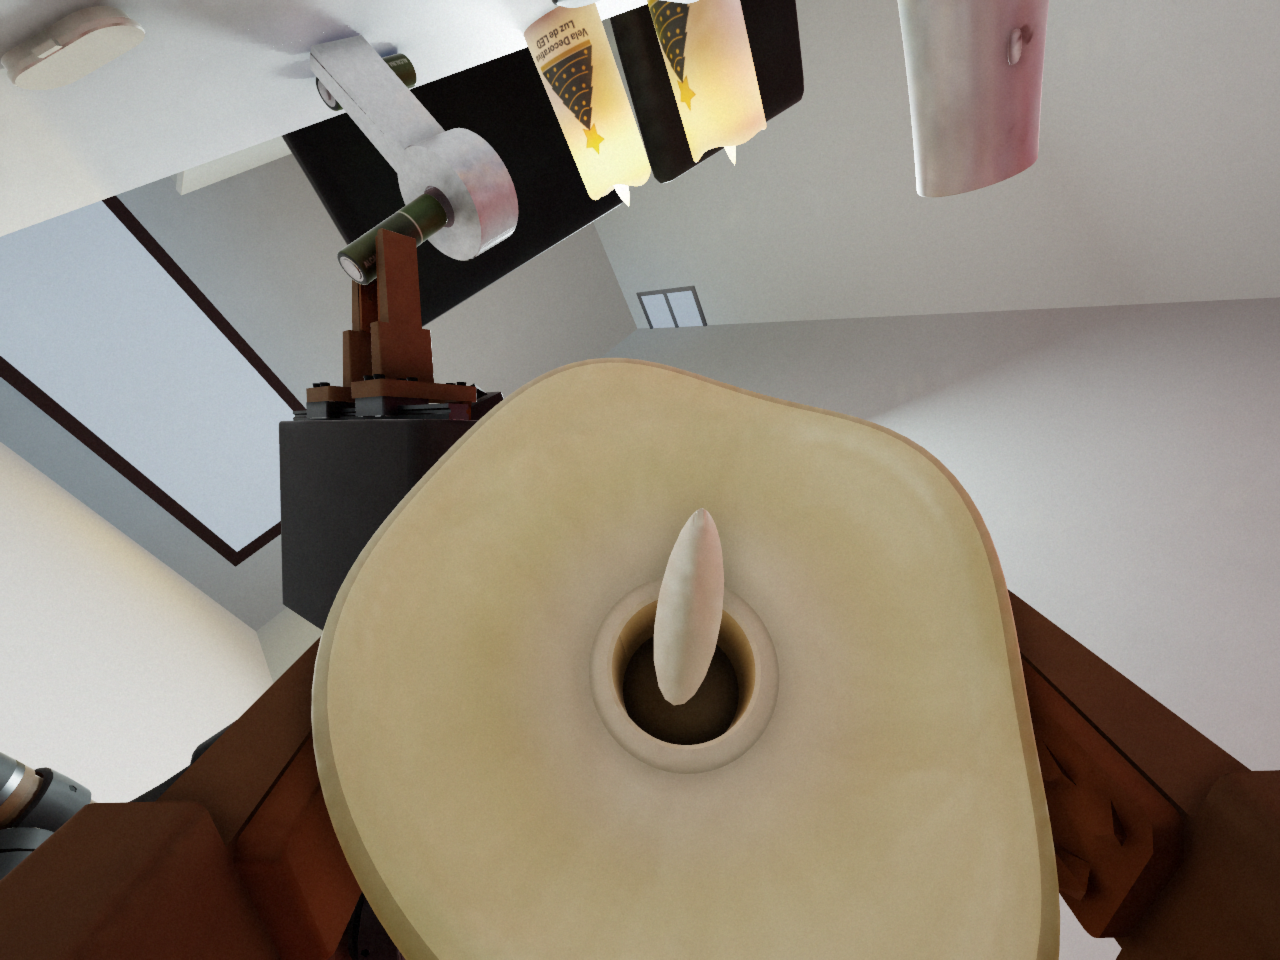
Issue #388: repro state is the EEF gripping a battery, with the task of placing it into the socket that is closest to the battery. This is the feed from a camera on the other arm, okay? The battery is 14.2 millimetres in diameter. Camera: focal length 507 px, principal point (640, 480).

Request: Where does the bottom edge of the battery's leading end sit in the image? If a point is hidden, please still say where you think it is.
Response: (446, 222)
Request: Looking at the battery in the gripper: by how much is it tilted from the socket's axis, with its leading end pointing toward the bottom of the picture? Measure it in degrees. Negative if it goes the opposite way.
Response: -6.4
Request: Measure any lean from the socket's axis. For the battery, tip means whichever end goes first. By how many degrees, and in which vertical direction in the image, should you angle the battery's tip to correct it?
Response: 6.4° down
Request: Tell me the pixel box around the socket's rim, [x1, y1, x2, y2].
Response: [424, 185, 454, 227]
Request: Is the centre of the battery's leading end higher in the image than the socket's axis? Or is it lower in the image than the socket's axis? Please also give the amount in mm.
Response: 0 mm
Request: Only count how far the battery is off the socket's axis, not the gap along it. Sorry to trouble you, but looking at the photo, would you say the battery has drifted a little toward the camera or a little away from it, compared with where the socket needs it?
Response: toward
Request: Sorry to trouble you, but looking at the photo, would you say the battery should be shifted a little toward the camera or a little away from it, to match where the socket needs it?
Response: away
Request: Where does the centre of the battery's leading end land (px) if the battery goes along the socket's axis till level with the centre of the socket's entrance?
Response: (442, 205)
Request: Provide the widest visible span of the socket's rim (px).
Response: 47
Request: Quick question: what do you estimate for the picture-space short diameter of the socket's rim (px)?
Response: 23
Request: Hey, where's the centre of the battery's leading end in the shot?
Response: (436, 208)
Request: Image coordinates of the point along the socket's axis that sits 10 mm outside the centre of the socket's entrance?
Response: (422, 215)
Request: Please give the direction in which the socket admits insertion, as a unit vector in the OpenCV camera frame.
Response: [0.51, -0.66, 0.55]
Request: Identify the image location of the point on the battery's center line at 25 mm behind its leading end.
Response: (396, 237)
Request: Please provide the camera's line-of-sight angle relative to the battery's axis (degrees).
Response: 54.9
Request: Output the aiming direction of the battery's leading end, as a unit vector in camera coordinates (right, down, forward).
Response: [0.47, -0.74, 0.48]
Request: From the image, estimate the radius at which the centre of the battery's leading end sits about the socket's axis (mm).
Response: 3
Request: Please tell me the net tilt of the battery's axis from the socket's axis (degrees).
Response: 6.4
